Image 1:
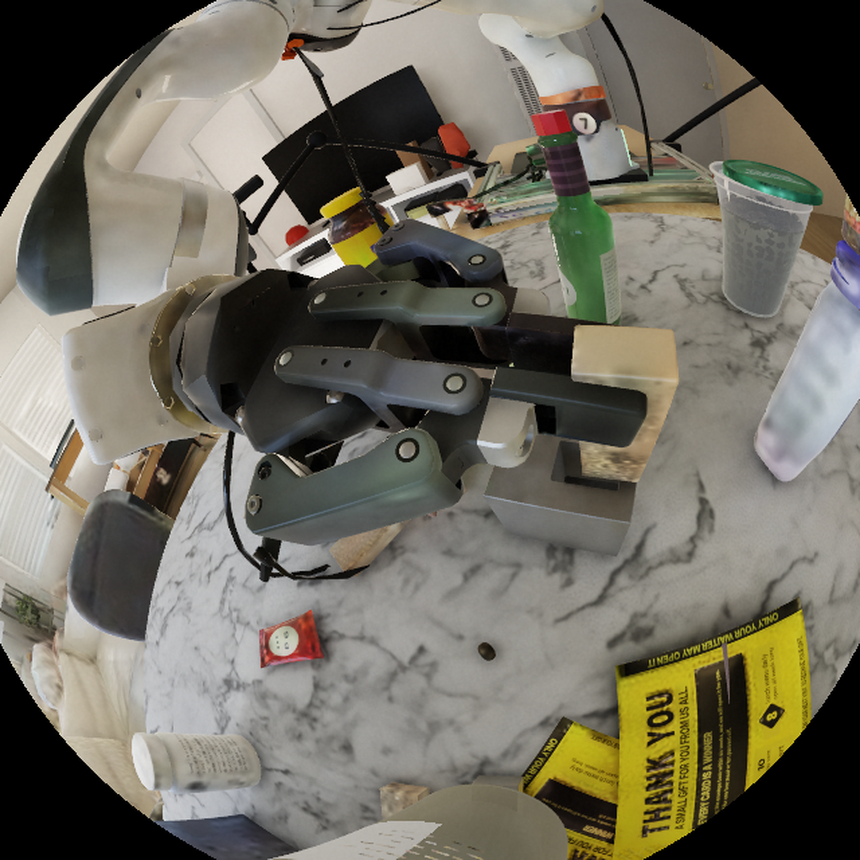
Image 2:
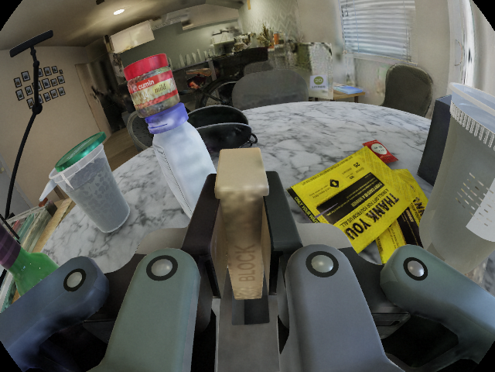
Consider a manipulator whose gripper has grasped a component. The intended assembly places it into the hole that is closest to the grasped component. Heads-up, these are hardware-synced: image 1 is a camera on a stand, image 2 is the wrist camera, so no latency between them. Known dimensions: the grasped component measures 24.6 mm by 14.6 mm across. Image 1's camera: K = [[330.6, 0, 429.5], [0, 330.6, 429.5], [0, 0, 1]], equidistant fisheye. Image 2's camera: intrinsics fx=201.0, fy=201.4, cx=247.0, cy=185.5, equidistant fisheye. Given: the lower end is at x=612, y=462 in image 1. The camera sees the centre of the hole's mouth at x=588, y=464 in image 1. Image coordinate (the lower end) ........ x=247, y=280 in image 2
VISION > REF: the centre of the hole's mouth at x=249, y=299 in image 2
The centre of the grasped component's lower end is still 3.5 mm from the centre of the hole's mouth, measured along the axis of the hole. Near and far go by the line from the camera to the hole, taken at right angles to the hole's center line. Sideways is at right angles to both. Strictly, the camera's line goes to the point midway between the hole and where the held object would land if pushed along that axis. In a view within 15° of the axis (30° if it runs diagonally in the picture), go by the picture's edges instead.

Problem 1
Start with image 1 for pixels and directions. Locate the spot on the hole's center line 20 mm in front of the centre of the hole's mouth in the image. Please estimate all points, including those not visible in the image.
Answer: x=587, y=440

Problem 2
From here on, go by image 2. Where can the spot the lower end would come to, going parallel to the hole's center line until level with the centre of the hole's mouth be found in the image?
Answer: x=248, y=282

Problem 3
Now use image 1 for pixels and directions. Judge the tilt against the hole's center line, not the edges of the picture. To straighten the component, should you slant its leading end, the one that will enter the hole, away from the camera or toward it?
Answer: toward

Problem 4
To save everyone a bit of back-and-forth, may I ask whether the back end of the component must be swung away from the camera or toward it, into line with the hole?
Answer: Away

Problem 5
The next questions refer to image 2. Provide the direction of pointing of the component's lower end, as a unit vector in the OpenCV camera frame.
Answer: [0.03, 0.81, 0.59]

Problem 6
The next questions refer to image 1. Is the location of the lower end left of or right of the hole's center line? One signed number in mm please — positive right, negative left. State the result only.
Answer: 10.7

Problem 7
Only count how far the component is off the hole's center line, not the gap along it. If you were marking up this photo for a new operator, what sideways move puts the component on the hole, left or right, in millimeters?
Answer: Left, 10.7 mm

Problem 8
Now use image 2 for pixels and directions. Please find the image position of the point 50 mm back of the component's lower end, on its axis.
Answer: x=243, y=221

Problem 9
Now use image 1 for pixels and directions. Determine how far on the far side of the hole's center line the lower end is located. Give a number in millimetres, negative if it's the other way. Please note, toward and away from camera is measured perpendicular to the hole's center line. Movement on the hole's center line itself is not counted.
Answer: -0.7

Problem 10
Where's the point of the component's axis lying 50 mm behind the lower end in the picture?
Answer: x=620, y=404

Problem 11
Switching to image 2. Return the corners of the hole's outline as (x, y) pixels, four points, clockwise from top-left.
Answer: x=232, y=277, x=265, y=274, x=269, y=322, x=231, y=325

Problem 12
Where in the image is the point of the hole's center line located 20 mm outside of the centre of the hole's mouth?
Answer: x=242, y=286

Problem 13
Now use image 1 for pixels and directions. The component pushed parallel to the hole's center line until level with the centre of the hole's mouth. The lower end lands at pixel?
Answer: x=611, y=466

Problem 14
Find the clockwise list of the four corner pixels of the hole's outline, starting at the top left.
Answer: x=559, y=440, x=624, y=448, x=618, y=491, x=549, y=480

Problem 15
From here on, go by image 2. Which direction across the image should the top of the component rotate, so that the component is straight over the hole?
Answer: Left

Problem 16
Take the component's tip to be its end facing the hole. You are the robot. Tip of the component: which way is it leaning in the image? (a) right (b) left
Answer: b
